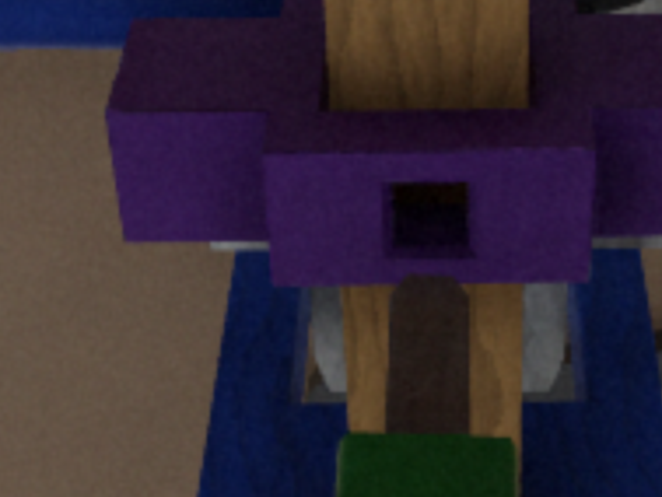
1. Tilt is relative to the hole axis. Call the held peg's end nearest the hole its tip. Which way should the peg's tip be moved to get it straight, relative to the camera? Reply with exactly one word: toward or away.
away
